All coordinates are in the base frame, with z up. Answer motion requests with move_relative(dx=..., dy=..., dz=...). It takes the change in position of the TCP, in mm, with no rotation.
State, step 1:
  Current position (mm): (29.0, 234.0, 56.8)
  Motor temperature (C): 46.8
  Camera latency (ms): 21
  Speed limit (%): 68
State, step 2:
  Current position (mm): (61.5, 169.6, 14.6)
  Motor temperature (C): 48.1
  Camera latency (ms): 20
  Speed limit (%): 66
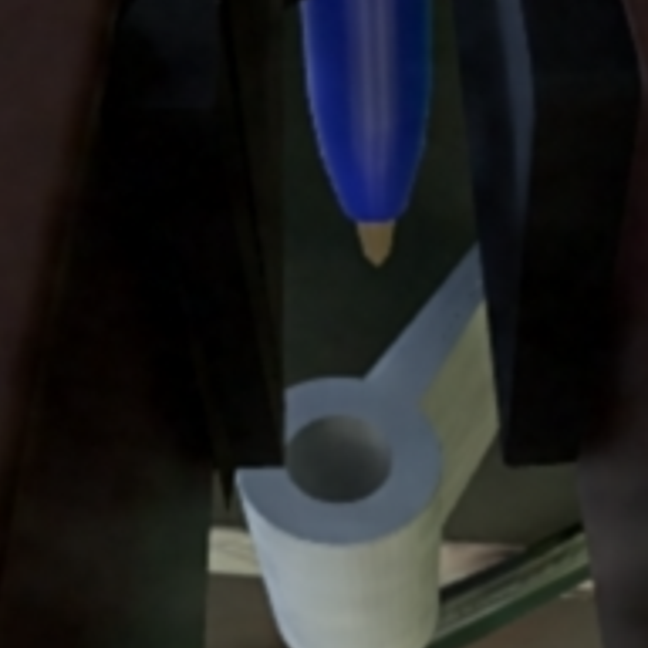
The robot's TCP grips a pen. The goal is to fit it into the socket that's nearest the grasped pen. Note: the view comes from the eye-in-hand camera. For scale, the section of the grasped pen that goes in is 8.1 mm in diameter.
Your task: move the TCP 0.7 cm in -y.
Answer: move_relative(dx=0.0, dy=-7.0, dz=0.0)
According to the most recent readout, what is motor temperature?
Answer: 48.1 C
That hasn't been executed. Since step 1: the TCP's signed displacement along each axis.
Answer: (32.5, -64.4, -42.2)
